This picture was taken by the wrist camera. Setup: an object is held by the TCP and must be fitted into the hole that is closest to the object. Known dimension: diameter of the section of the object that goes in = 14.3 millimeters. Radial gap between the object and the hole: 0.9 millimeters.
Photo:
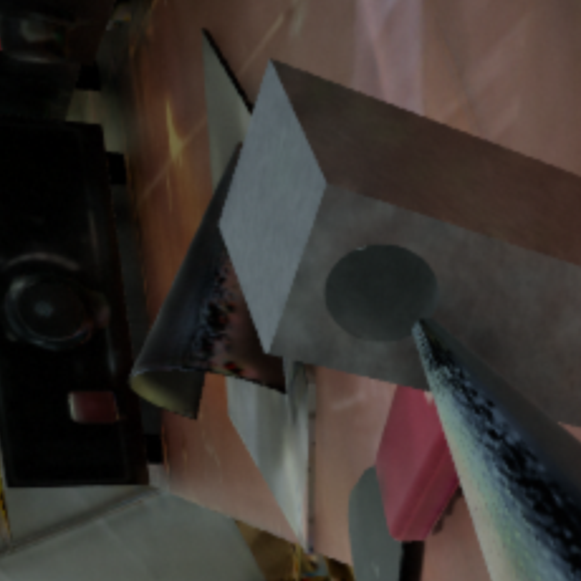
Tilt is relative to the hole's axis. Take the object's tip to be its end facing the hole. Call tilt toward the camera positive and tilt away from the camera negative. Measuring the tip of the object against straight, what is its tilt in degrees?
+10°

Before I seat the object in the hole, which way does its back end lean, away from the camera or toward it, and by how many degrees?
Away from the camera, by 10 degrees.

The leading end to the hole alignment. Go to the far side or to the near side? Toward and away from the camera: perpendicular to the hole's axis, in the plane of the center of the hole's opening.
Near side
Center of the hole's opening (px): (382, 294)
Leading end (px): (419, 320)
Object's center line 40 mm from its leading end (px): (543, 502)
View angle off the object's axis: 45 degrees
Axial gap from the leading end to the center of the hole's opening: 2.9 mm
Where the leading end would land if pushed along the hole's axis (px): (414, 309)
